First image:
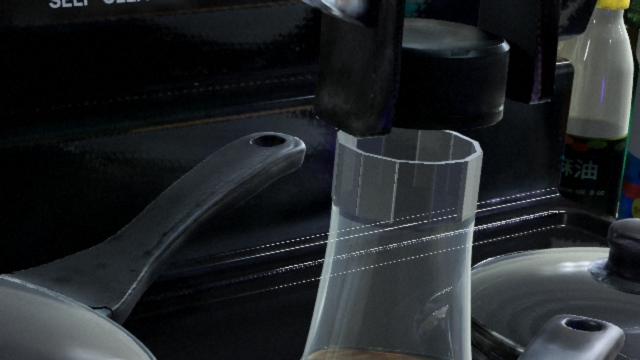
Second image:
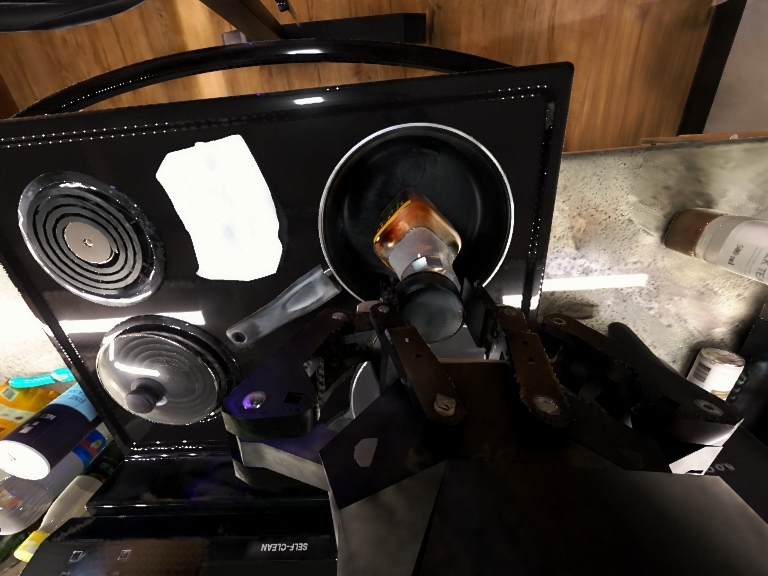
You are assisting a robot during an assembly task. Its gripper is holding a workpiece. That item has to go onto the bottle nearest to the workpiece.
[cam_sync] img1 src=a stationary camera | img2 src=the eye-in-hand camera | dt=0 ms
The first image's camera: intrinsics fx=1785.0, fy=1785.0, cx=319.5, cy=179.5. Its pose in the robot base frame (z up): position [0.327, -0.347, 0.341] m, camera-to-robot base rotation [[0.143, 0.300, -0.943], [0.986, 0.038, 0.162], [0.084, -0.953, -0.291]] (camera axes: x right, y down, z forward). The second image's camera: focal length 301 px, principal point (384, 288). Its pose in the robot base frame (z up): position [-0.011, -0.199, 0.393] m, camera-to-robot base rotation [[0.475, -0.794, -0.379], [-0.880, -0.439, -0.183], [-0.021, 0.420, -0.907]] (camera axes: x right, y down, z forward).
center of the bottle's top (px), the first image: (409, 142)
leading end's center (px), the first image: (416, 113)
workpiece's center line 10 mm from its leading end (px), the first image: (420, 72)
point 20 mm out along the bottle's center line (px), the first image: (418, 59)
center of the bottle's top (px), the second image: (431, 291)
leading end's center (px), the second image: (426, 300)
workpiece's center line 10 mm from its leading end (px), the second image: (428, 308)
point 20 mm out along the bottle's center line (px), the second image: (436, 307)
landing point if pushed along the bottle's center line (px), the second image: (425, 295)
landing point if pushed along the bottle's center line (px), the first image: (414, 137)
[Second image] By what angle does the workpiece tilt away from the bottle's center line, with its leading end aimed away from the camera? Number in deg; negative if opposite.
-0.6
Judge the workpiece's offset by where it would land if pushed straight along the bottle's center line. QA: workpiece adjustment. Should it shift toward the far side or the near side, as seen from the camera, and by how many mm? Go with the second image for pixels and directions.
Near side, 1.6 mm
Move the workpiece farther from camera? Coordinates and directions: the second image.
No
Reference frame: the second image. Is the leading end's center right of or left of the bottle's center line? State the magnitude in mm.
4.2 mm left
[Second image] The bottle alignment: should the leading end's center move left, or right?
right
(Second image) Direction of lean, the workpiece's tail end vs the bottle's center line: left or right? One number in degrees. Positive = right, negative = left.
0.4
